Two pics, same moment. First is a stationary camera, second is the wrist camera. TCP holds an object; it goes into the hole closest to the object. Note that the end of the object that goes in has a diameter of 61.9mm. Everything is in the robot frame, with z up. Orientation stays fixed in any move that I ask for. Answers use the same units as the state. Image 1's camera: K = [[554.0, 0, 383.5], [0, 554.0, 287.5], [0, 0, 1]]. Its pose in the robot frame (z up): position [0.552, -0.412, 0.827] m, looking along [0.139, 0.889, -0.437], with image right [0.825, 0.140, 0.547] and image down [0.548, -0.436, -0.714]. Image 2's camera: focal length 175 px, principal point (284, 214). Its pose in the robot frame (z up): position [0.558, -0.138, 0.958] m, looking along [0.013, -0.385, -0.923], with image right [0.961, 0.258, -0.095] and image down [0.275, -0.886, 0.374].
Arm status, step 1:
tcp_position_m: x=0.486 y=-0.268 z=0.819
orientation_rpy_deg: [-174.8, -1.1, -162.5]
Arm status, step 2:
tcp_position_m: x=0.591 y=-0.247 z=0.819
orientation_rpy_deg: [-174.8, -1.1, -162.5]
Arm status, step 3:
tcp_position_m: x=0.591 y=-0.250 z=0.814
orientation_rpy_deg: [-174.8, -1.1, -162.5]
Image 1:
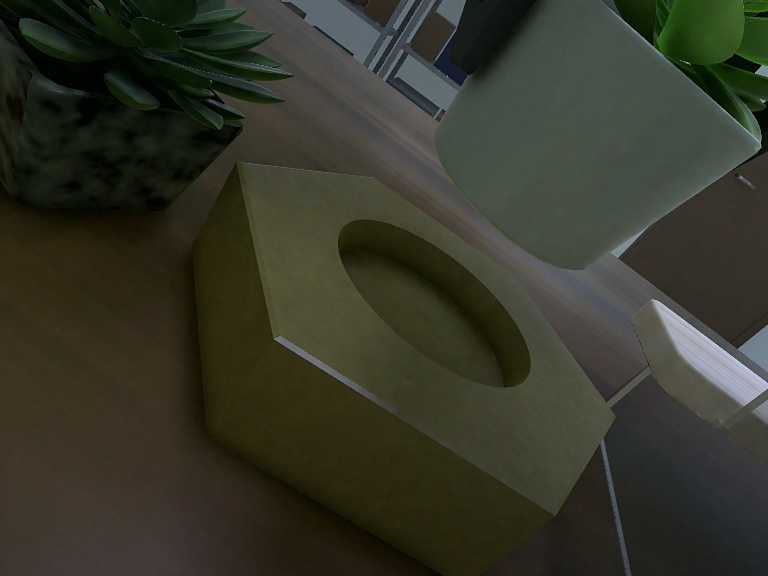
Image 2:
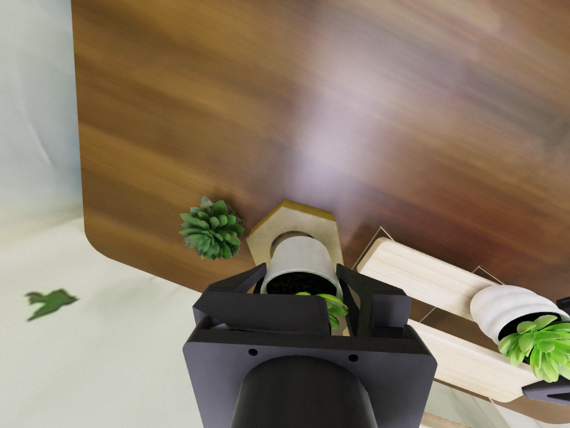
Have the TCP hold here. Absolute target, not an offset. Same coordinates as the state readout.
x=0.591 y=-0.250 z=0.814
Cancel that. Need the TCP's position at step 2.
x=0.591 y=-0.247 z=0.819
